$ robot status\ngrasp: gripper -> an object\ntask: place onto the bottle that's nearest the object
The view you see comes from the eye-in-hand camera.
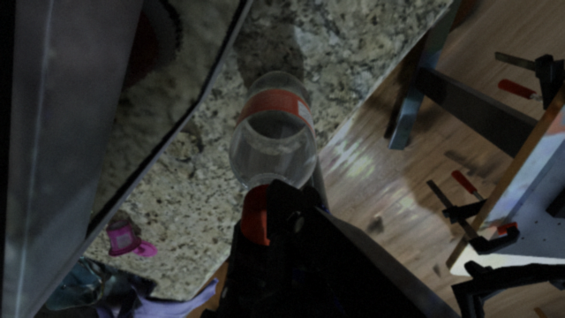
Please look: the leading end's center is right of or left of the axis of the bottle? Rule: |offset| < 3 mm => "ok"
ok
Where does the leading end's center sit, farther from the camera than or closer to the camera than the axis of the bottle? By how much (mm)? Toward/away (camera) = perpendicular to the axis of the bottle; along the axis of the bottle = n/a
2 mm closer
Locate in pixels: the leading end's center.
(268, 203)
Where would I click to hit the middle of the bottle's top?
(269, 195)
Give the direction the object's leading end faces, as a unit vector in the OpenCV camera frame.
[-0.01, -0.55, 0.84]
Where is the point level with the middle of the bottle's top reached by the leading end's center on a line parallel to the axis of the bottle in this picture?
(269, 193)
